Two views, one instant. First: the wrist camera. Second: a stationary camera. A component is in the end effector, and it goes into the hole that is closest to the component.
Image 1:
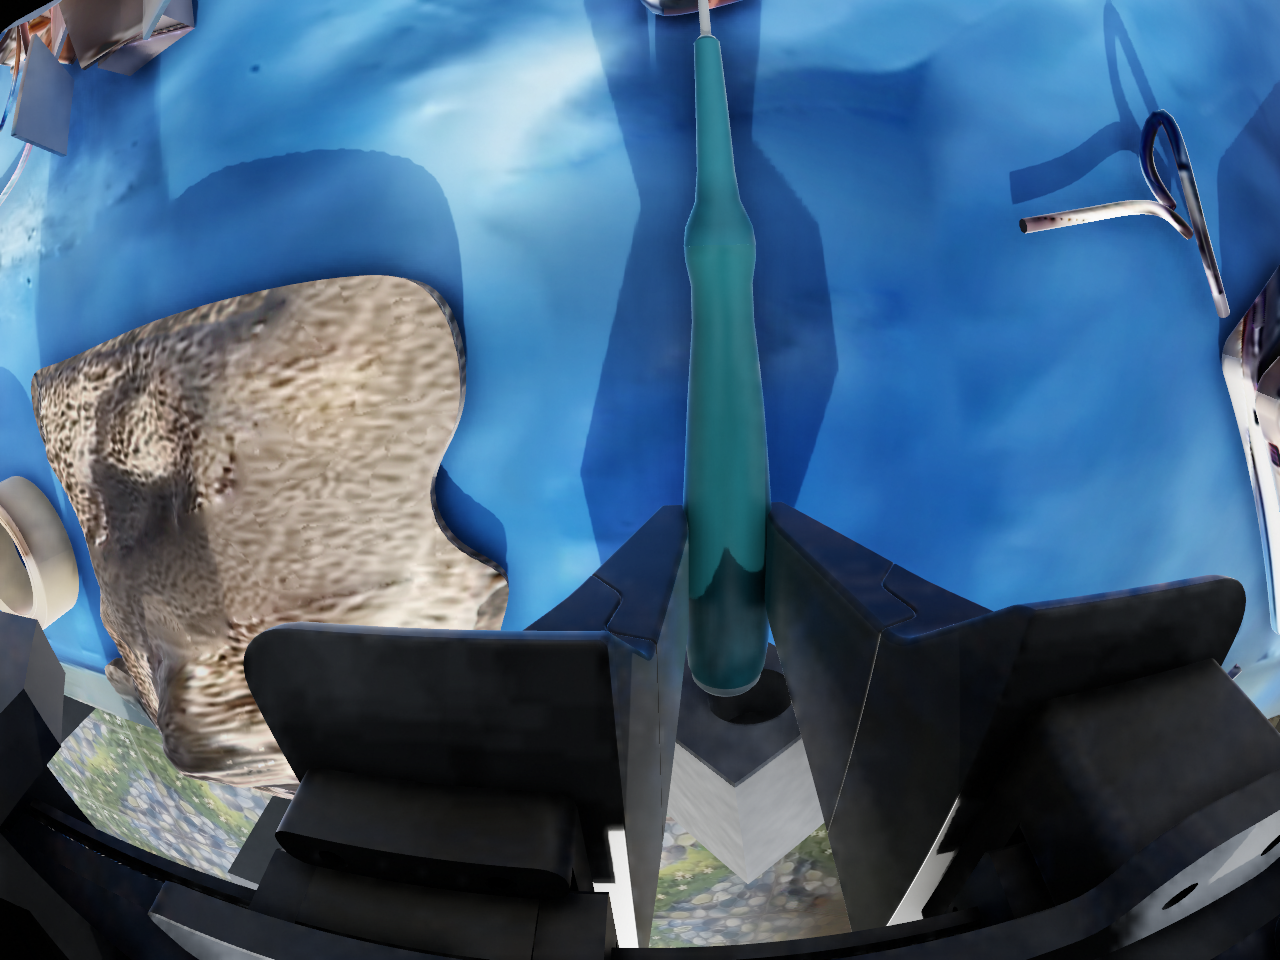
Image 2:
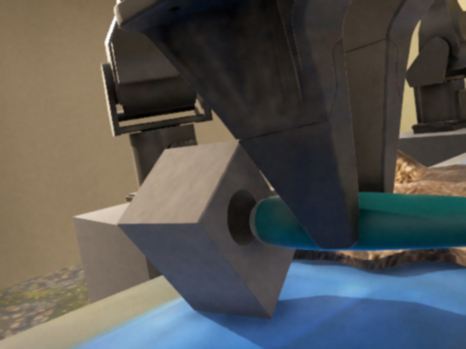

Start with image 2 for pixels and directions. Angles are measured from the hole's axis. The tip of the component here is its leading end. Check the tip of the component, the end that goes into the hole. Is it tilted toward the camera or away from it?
Away from it

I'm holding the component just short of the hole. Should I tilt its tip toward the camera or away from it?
Toward the camera.

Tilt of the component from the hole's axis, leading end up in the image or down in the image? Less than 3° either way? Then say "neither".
neither

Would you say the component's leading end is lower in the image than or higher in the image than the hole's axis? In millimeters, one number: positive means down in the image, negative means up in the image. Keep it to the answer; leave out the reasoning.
1

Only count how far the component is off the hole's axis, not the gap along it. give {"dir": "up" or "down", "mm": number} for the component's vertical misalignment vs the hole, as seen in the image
{"dir": "down", "mm": 1}

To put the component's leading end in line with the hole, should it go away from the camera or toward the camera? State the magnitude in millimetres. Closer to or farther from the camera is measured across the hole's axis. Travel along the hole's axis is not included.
5 mm toward
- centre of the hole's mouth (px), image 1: [750, 694]
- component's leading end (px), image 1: [726, 680]
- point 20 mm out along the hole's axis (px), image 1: [740, 612]
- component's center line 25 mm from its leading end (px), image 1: [727, 571]
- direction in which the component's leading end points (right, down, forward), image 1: [0.06, 0.94, 0.34]
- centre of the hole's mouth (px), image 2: [243, 217]
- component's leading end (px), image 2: [260, 221]
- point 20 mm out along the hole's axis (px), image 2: [302, 216]
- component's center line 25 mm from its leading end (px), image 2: [330, 221]
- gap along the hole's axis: 3 mm
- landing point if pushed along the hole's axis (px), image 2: [252, 221]
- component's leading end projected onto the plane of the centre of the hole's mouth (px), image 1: [727, 691]
